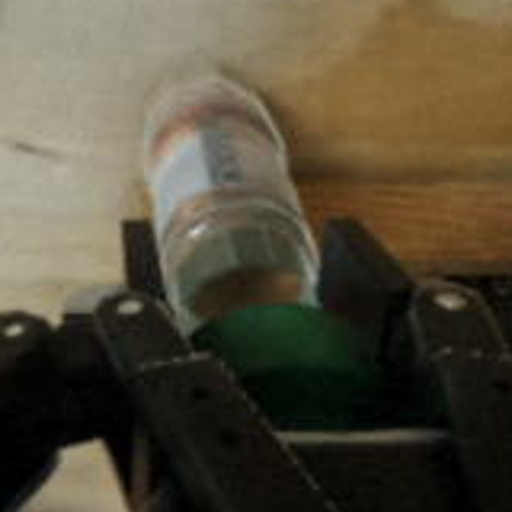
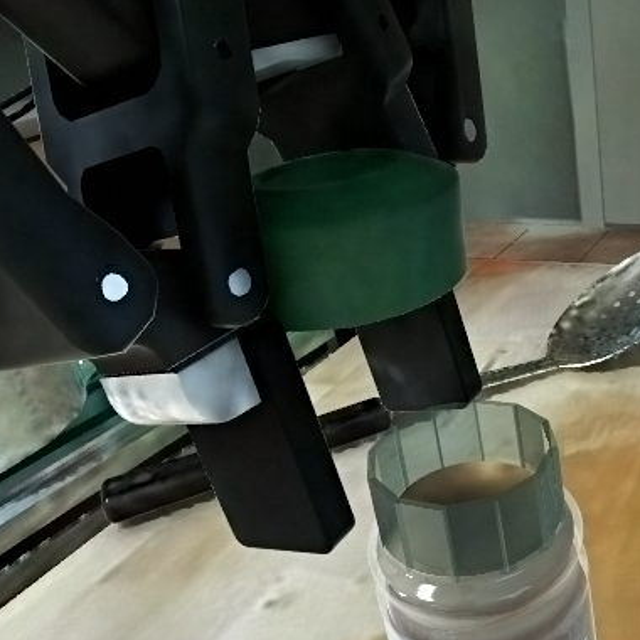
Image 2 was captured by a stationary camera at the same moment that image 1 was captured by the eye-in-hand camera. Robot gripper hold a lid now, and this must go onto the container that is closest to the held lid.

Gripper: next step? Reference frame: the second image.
Move the lid 13 mm right and 5 mm toward the camera. Then slide it straight on.
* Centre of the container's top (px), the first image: [250, 318]
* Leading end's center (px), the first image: [266, 381]
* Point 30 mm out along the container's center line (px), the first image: [274, 416]
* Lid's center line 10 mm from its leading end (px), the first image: [277, 423]
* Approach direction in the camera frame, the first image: [0.02, -0.54, 0.84]
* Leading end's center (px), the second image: [350, 281]
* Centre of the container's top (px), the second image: [460, 448]
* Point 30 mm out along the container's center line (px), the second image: [434, 295]
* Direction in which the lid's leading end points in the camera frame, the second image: [0.14, 0.92, 0.37]
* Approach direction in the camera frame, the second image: [0.15, 0.92, 0.37]
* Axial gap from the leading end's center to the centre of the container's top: 33 mm
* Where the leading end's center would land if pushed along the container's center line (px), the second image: [386, 449]
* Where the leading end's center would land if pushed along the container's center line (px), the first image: [239, 273]
